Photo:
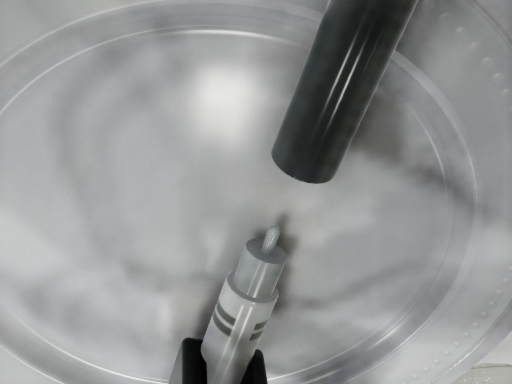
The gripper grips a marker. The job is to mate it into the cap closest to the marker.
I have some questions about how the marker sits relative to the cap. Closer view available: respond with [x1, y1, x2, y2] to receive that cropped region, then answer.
[170, 60, 470, 360]
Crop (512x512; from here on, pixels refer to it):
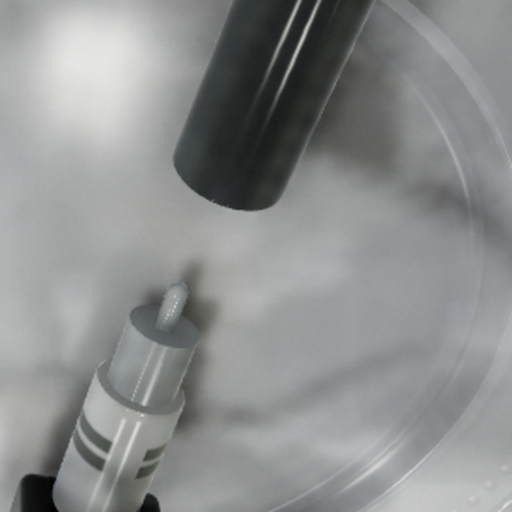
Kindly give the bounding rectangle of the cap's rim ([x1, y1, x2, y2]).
[175, 136, 281, 209]
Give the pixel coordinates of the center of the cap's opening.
(228, 172)
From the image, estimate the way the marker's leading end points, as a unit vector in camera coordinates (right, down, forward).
[0.31, -0.86, -0.41]
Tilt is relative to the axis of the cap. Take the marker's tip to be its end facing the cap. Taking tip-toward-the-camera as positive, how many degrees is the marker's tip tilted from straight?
-14.7 degrees
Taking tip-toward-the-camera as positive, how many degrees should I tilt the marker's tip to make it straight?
14.7 degrees
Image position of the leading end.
(181, 283)
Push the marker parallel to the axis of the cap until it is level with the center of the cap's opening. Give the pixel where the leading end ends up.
(238, 149)
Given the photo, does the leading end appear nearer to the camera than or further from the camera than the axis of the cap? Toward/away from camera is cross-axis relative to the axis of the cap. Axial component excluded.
Further
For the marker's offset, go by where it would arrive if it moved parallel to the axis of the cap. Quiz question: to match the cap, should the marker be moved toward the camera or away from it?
Toward it
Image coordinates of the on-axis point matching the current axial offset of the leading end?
(170, 307)
